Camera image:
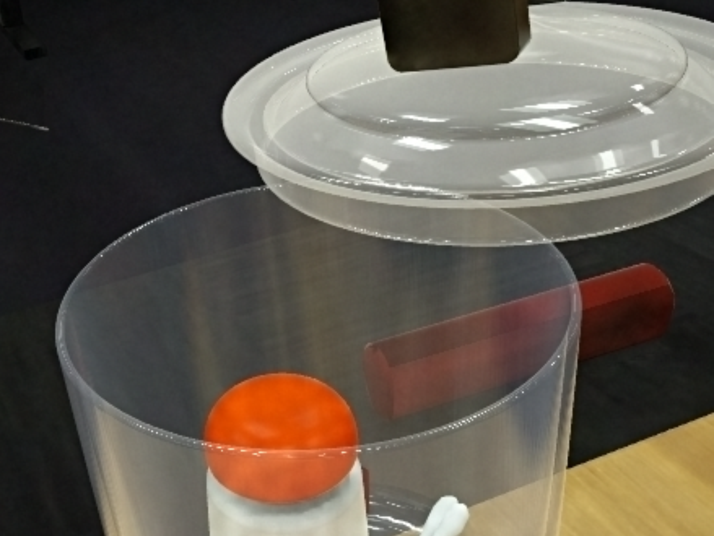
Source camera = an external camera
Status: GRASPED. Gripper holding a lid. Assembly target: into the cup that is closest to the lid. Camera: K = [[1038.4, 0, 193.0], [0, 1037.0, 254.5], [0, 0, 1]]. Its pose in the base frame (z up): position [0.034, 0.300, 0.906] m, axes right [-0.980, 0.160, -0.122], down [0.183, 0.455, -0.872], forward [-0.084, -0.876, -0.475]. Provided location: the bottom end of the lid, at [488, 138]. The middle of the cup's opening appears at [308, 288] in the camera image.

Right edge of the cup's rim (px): [570, 282]
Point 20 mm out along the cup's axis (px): [300, 185]
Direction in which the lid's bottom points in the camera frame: [0.14, 0.88, 0.46]
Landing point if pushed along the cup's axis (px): [486, 221]

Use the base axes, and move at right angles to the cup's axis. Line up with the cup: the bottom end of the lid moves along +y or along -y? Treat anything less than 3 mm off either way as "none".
+y

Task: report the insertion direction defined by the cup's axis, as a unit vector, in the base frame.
[0.00, 0.00, -1.00]

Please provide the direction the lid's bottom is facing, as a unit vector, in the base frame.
[-0.01, 0.02, -1.00]

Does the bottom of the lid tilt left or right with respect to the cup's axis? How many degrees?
Right, 1°

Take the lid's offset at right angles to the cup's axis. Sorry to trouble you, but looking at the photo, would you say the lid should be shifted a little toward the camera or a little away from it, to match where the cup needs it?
toward

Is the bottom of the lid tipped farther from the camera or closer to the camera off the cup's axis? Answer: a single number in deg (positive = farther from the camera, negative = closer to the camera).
-1
